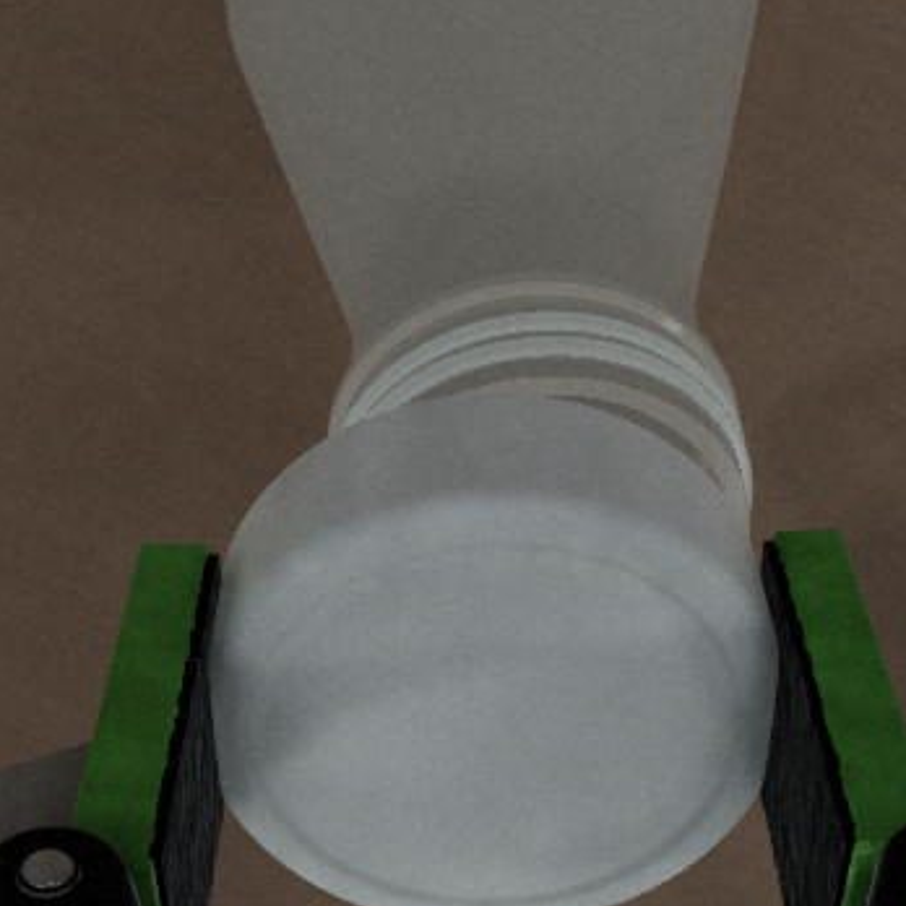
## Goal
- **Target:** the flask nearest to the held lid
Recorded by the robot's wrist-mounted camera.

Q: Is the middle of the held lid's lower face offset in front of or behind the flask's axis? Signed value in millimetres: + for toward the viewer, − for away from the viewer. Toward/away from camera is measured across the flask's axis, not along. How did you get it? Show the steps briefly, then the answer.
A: Leading end at (489,619), flask at (545,546)
Gap along the axis ≈ 14.5 mm
Pushed straight on, it lands at (485,525)
Its miss has a component of 24.9 px toward the viewer
Scale that way ≈ 6.89 px/mm
Offset = 24.9 / 6.89 = 3.6 mm
So: 3.6
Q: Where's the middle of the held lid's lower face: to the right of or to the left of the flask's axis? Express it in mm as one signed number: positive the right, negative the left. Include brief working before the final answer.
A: Leading end at (489,619), flask at (545,546)
Gap along the axis ≈ 14.5 mm
Pushed straight on, it lands at (485,525)
Its miss has a component of 58.2 px to the left
Scale that way ≈ 9.31 px/mm
Offset = 58.2 / 9.31 = 6.3 mm
So: -6.3
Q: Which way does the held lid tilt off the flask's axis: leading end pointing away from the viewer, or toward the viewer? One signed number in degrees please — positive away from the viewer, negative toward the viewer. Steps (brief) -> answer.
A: If it were straight, the held lid would be seen about 45° from end-on
It's seen about 38° from end-on
Its tail end leans 45 - 38 = 7° toward the viewer, so its leading end points away from the viewer
So: 7
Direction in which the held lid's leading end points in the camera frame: [0.01, -0.38, 0.92]
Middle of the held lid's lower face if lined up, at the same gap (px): (553,640)
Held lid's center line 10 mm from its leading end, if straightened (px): (492,691)
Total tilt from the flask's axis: 6°
